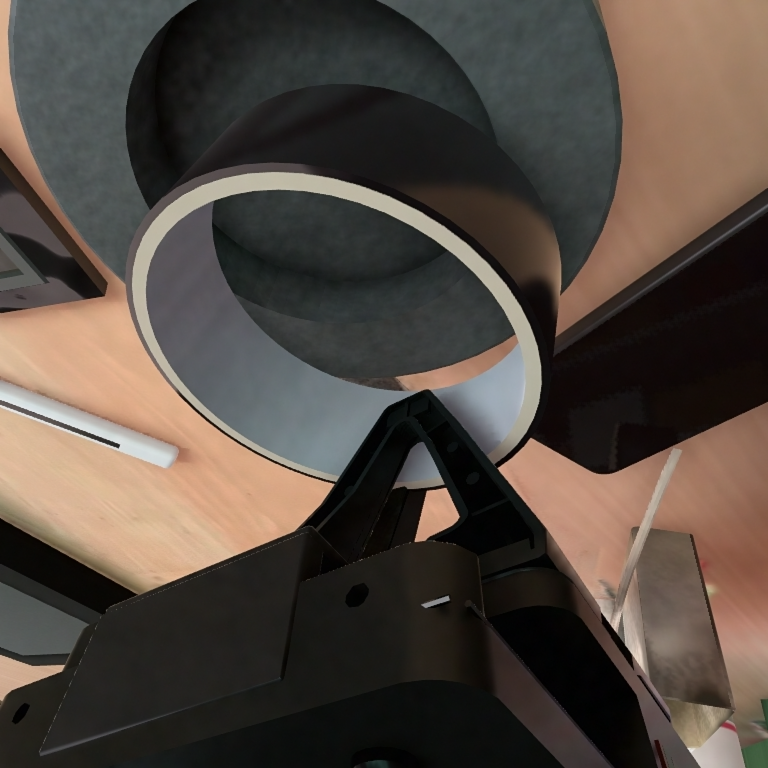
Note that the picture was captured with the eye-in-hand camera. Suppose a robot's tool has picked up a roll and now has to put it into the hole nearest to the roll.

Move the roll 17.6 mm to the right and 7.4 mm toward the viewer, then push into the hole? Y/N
No. That move goes the wrong way. Swing the roll's back end 8 degrees to the right, pivoting on its leading end. Shift the roll 17.6 mm to the left and 7.4 mm toward the viewer. Then push it straight in.
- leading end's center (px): (369, 275)
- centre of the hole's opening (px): (312, 189)
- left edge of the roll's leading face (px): (194, 205)
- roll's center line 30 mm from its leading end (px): (328, 366)
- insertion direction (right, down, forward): [0.13, -0.76, 0.64]
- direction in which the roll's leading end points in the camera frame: [0.25, -0.71, 0.65]
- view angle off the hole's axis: 36 degrees
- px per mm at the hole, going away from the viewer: 3.7
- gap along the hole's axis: 14.3 mm
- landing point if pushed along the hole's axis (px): (377, 237)
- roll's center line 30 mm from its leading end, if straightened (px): (347, 374)
